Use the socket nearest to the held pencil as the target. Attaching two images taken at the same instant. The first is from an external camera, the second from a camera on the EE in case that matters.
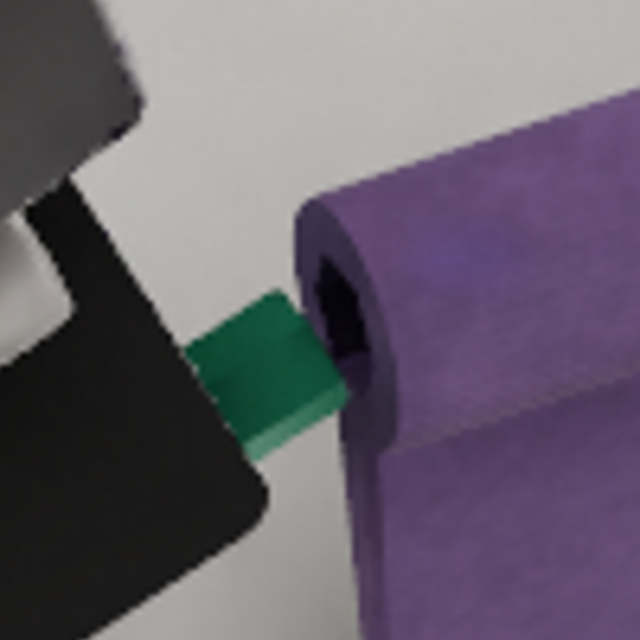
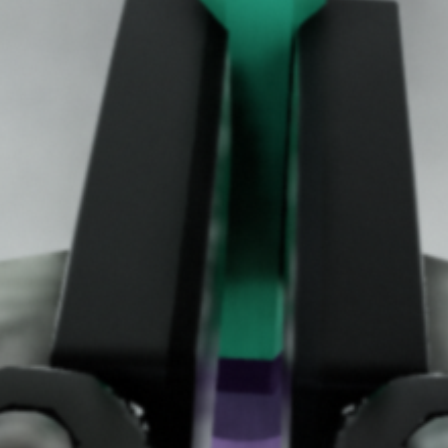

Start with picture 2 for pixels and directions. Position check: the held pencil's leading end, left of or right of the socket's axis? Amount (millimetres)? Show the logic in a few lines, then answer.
Leading end at [247, 327], socket at [245, 344]
Gap along the axis ≈ 1.8 mm
Pushed straight in, it lands at [247, 338]
Its miss has a component of 0.9 px right
Scale that way ≈ 13.23 px/mm
Offset = 0.9 / 13.23 = 0.1 mm
Answer: 0.1 mm right
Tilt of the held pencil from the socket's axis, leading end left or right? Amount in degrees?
1° right
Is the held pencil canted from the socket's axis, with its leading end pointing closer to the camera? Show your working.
If it were straight, the held pencil would be seen about 28° from end-on
It's seen about 47° from end-on
Its tail end leans 47 - 28 = 19° farther from the camera, so its leading end points closer to the camera
Answer: yes
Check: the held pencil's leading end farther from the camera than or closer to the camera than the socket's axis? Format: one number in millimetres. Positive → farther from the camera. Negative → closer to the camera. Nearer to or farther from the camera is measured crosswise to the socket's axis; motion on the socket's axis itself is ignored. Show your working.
Picture 2: leading end at [247, 327], socket at [245, 344]
Picture 1: leading end at [316, 342], socket at [344, 327]
Let g be the gap along the axis, d the offset away from picture 2's camera, and s the offset to the right in picture 2
s ≈ 0.1 mm
In picture 2 it looks 1.3 mm out along the axis: 0.46 g + 0.89 d = 1.3
In picture 1 it looks 1.8 mm out along the axis: 0.96 g + 0.17 d + 0.22 s = 1.8
Solving: g = 1.8 mm, d = 0.6 mm
Answer: +0.6
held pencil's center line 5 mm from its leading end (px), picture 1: [243, 389]
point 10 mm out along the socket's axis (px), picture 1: [185, 380]
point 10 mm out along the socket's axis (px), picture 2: [250, 278]
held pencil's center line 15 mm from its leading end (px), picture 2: [254, 169]
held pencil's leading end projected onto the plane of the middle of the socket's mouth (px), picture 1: [344, 333]
